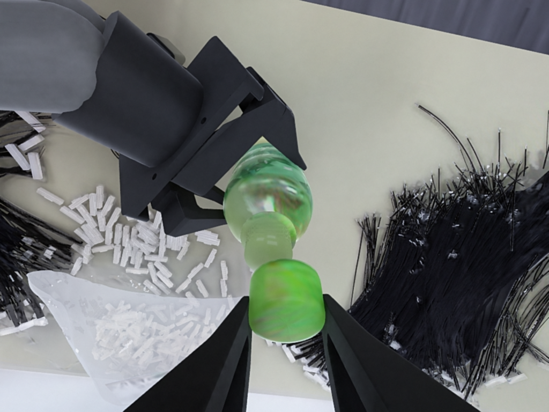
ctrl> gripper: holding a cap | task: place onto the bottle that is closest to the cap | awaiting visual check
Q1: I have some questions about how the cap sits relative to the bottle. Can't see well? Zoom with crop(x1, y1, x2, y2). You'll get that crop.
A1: crop(200, 210, 340, 350)
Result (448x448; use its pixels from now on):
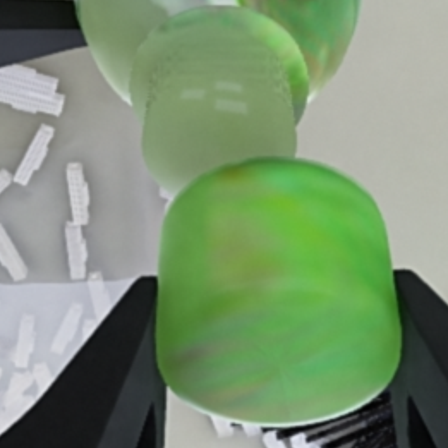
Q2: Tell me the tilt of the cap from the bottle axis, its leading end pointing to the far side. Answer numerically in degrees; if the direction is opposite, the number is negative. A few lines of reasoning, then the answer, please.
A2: If it were straight, the cap would be seen about 39° from end-on
It's seen about 51° from end-on
Its back end leans 51 - 39 = 12° to the far side, so its leading end points to the near side
Answer: -12
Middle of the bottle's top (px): (219, 145)
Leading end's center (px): (272, 233)
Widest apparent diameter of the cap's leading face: 223 px
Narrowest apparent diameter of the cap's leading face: 146 px
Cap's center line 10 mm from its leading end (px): (275, 297)
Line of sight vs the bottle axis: 34°
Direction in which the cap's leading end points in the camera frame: [-0.01, -0.57, 0.82]
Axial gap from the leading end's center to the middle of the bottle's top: 20.0 mm
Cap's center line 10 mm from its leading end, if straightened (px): (275, 286)
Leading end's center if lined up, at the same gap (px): (217, 229)
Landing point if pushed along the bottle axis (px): (266, 148)
